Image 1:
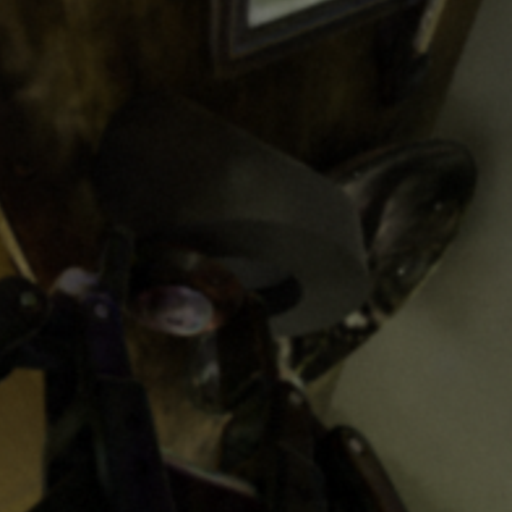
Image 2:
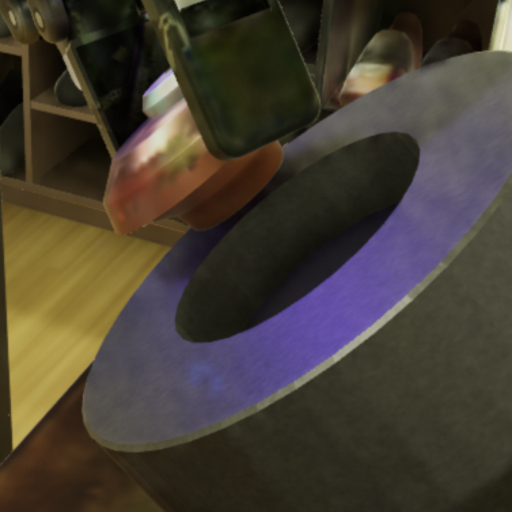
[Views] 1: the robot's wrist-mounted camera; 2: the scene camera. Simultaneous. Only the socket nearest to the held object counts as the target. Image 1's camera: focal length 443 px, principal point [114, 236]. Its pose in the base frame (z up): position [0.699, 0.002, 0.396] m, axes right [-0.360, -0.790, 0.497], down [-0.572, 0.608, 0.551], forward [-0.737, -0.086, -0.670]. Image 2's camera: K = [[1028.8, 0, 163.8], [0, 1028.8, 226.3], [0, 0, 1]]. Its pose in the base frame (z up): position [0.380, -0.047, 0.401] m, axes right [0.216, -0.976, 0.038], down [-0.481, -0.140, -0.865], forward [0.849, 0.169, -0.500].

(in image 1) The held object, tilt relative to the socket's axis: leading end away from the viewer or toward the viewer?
away
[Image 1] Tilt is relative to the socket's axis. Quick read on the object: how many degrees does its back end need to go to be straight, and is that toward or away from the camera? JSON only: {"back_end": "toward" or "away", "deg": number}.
{"back_end": "away", "deg": 2}
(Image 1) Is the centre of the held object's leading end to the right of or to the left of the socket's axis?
left
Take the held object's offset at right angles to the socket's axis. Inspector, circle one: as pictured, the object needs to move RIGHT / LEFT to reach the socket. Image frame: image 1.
Right
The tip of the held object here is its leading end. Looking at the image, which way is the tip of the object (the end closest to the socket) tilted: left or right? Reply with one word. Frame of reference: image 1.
right
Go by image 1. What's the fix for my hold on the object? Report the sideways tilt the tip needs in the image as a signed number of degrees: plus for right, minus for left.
-3°
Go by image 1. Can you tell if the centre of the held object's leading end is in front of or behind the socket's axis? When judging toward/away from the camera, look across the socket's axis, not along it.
in front
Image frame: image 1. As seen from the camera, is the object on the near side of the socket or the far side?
near
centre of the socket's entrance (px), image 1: [233, 292]
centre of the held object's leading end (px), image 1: [178, 260]
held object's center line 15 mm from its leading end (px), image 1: [171, 295]
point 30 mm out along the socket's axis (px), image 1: [230, 364]
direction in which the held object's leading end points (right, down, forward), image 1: [0.23, -0.80, 0.56]
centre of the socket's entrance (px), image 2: [291, 233]
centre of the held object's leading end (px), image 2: [241, 193]
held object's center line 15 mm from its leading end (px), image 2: [192, 138]
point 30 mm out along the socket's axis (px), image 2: [180, 102]
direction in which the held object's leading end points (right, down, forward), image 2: [0.66, 0.72, 0.19]
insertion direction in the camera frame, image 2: [0.64, 0.73, 0.25]
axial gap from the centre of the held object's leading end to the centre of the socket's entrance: 2.2 mm
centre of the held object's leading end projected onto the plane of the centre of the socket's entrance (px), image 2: [247, 200]
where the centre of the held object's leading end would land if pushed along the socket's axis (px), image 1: [179, 255]
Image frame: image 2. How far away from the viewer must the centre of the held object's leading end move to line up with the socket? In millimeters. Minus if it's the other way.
-32.5
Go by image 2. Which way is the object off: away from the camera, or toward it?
away
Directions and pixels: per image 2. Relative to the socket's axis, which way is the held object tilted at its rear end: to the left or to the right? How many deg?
1° left
